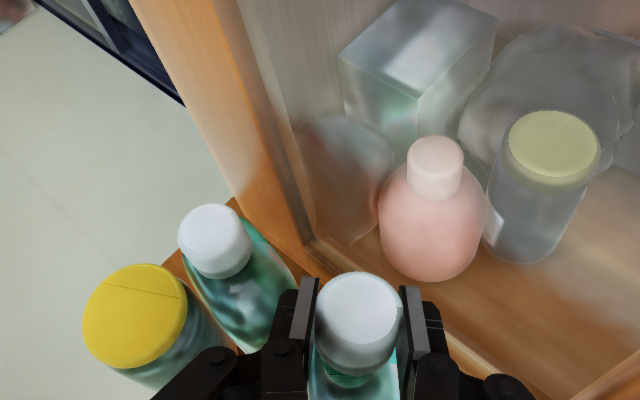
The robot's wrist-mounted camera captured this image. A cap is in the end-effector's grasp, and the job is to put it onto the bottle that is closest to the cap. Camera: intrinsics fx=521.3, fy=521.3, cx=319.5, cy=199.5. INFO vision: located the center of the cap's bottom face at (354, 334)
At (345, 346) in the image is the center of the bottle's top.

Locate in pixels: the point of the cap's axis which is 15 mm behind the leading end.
(357, 318)
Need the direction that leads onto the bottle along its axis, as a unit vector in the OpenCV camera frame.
[0.14, 0.51, 0.85]
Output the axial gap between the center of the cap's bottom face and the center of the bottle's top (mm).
14.3 mm
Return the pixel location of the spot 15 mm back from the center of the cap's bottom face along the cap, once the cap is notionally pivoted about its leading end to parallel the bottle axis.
(351, 321)
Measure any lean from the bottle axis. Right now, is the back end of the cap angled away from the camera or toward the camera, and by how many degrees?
Away from the camera, 2 degrees
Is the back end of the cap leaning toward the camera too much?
No
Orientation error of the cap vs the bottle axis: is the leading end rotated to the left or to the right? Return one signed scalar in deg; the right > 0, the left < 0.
-10
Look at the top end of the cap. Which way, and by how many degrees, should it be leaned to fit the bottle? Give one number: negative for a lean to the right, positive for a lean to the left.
+10°
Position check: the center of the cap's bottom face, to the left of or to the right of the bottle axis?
right
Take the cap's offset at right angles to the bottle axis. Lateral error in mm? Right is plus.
5.0 mm
